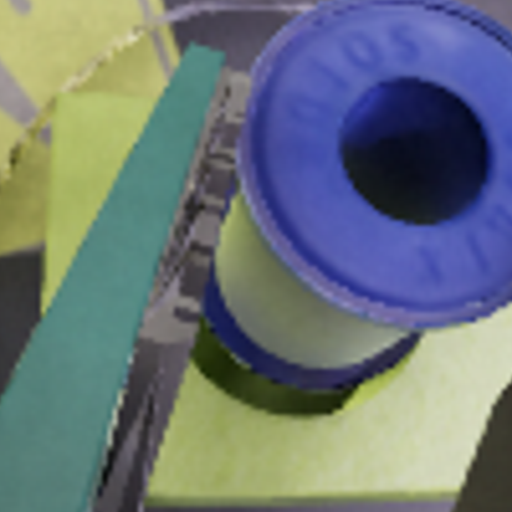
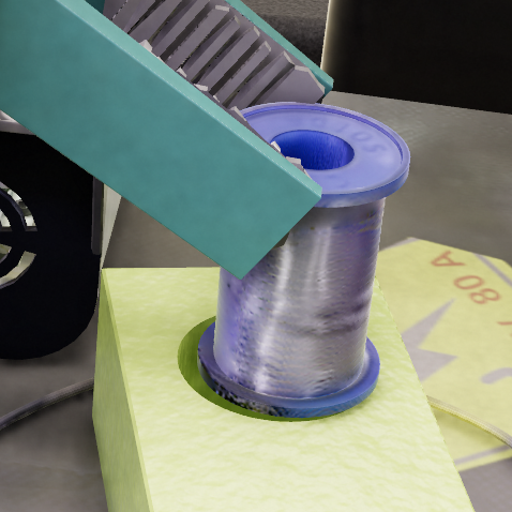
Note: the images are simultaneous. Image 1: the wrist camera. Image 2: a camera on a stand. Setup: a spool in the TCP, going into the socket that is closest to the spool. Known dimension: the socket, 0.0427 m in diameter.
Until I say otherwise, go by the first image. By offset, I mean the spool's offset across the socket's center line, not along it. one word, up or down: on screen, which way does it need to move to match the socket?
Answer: down

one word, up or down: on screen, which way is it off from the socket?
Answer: up

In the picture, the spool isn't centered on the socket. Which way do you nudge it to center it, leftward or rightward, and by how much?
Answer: Leftward, 2 mm

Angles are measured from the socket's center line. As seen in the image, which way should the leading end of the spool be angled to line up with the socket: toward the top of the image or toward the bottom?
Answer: bottom

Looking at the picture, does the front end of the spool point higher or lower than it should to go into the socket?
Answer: higher
